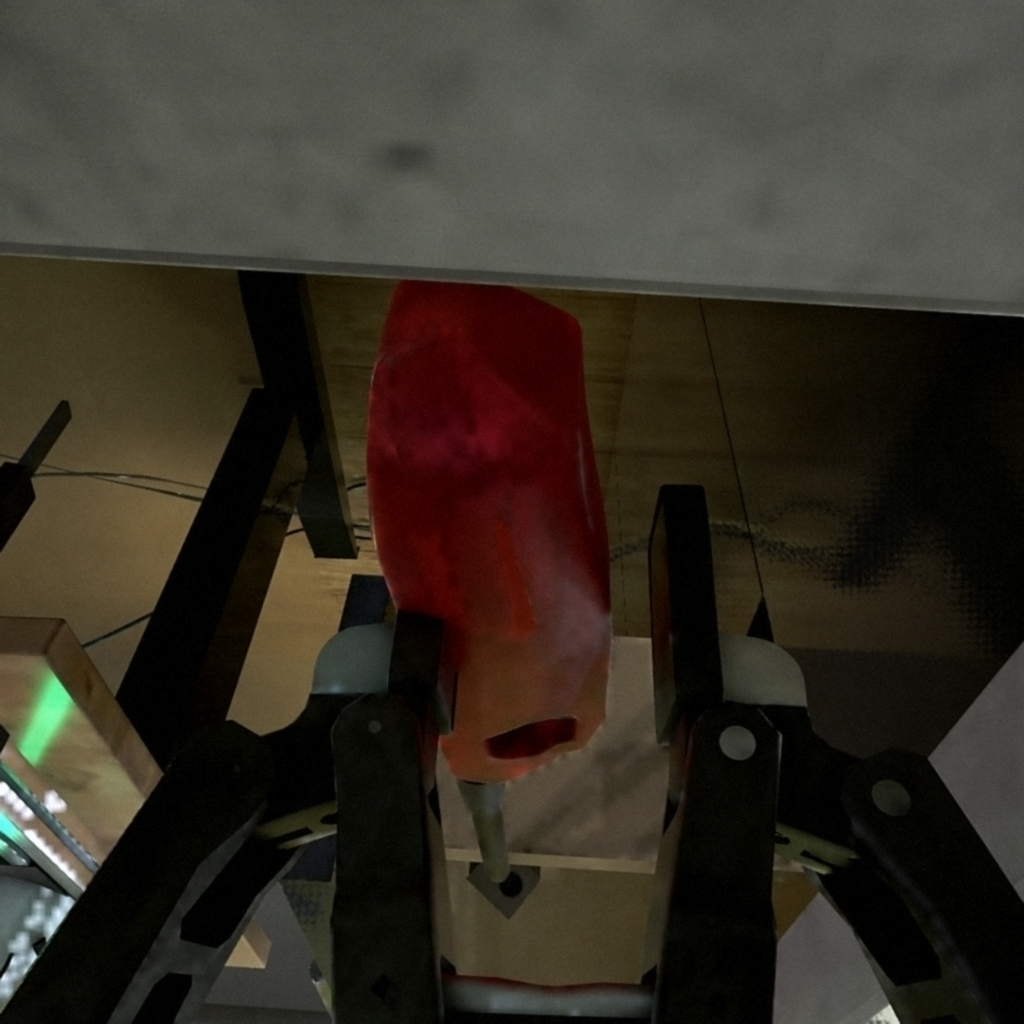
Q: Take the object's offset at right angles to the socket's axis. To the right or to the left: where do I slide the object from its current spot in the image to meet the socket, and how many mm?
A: To the right, 5.1 mm
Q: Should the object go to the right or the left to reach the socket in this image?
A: The right
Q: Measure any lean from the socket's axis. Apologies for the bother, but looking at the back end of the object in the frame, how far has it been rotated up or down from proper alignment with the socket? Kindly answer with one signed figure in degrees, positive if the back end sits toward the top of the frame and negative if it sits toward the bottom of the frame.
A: +8°
